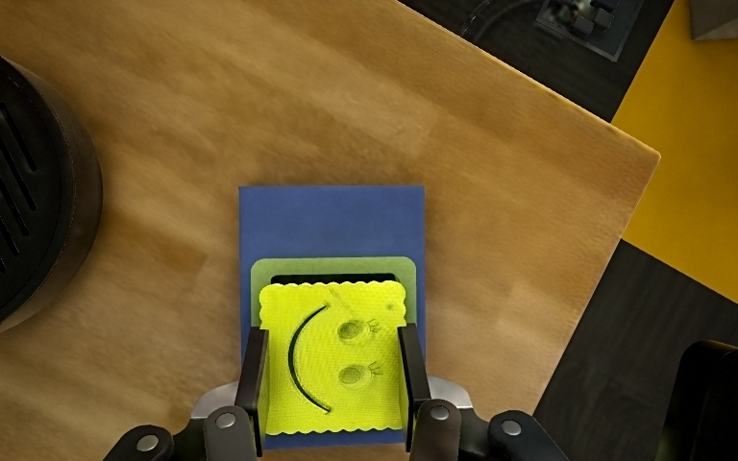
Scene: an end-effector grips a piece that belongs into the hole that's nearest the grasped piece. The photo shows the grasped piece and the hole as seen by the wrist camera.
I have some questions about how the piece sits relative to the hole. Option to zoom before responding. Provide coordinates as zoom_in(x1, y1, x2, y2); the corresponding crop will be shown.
zoom_in(210, 201, 470, 461)
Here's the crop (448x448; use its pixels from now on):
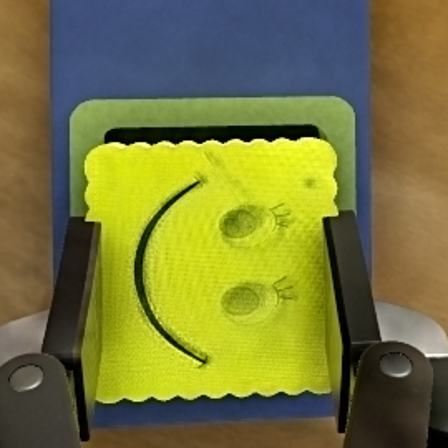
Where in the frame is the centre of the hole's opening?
[215, 240]
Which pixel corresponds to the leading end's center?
[214, 253]
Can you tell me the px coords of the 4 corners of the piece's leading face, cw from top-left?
[97, 141], [324, 135], [331, 364], [100, 374]
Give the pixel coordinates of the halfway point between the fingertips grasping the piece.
[213, 245]
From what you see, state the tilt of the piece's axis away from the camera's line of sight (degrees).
9°
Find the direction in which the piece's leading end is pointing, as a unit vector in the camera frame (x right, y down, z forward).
[-0.06, 0.07, 1.00]
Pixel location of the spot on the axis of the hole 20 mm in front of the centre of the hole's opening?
[218, 261]
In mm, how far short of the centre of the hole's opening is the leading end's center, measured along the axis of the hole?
Unclear from nearly end-on: about 0 to 18 mm. A side view would settle it.
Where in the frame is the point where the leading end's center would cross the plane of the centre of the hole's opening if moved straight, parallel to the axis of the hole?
[213, 249]
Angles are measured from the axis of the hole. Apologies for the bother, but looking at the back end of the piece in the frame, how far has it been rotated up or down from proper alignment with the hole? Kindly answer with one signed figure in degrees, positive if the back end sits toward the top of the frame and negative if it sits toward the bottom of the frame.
+5°
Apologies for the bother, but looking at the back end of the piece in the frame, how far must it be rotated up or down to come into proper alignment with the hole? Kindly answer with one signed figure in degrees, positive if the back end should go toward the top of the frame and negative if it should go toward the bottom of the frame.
-5°
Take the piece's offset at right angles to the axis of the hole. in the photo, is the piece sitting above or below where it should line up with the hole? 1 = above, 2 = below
2
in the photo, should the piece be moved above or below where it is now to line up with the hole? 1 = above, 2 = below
1
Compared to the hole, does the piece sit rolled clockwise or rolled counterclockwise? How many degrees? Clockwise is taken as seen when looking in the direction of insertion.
Counterclockwise, 1°
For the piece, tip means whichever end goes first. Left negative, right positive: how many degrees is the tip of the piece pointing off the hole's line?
2°
